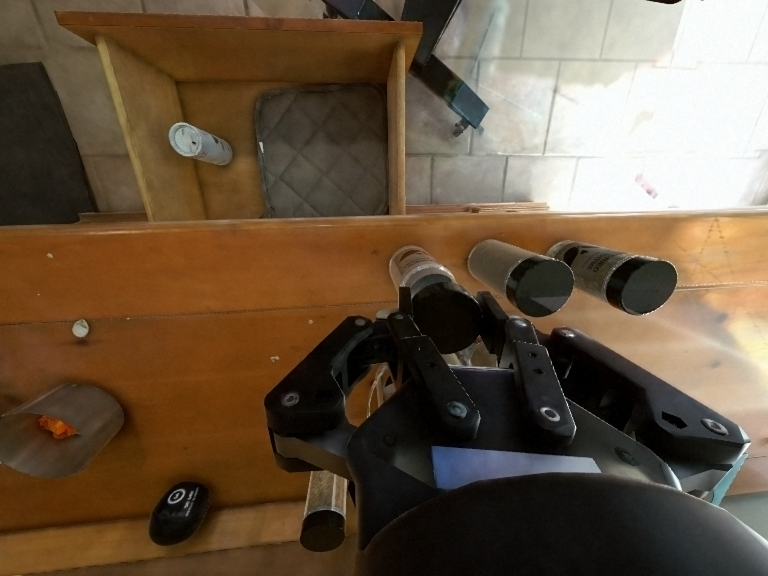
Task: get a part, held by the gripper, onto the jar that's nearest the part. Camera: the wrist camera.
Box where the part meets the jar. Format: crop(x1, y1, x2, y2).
crop(390, 250, 500, 360)
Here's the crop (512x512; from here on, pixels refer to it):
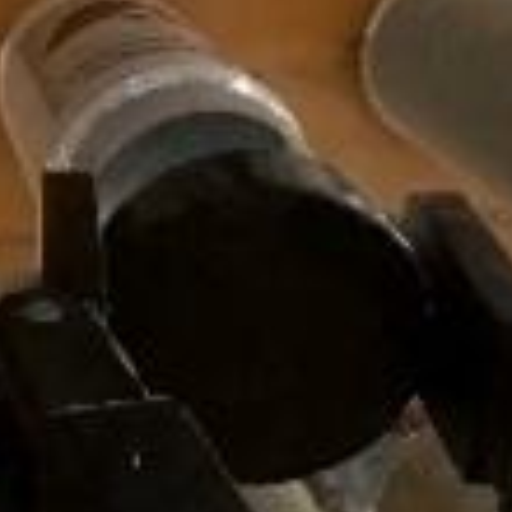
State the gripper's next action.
Tilt the part's rear end 8 deg right and 4 deg up in the image, pivoting on its leading end. Shift the part 2 mm up in the image. Then guide it straight on.
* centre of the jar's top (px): (202, 231)
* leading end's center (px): (242, 298)
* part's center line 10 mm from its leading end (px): (254, 337)
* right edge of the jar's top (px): (333, 226)
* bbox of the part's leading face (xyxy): [79, 147, 409, 433]
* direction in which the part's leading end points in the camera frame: [0.05, -0.40, 0.91]
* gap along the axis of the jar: 19 mm
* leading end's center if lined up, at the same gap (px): (240, 284)
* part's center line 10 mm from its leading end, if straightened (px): (266, 332)
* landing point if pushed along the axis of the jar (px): (205, 244)
